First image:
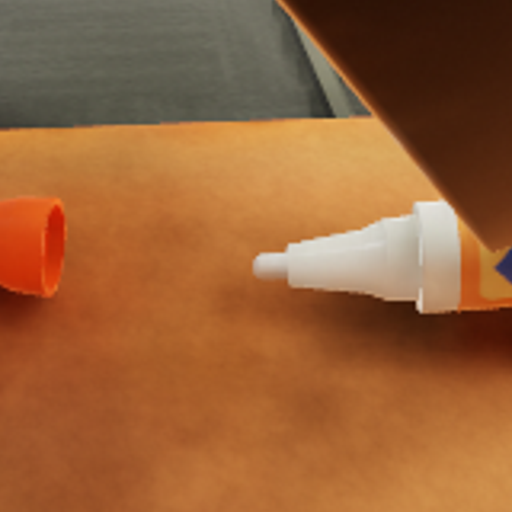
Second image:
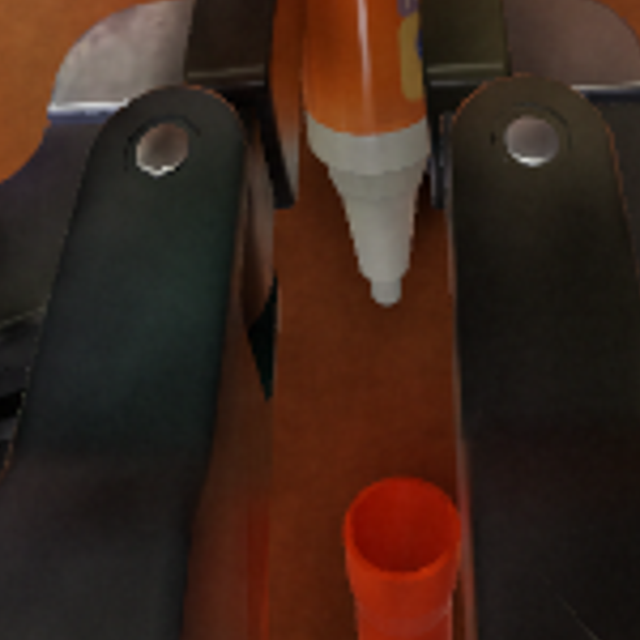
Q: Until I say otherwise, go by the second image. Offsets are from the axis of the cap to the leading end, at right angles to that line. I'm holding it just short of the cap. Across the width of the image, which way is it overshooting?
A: To the left.

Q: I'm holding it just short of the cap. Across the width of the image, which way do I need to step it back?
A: To the right.

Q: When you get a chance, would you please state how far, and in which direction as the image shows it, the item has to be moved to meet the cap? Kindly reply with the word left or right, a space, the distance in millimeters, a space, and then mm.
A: right 1.0 mm

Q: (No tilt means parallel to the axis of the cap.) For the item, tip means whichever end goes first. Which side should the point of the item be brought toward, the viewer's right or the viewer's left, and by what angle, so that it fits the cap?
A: The viewer's left, 1.8°

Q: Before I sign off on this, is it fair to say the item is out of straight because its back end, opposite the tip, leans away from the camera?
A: No

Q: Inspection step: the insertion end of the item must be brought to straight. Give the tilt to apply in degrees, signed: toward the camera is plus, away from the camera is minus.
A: 7.8°

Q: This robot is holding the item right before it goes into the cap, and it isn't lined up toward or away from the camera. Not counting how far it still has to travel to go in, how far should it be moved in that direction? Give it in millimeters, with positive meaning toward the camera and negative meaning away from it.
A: +1.5 mm
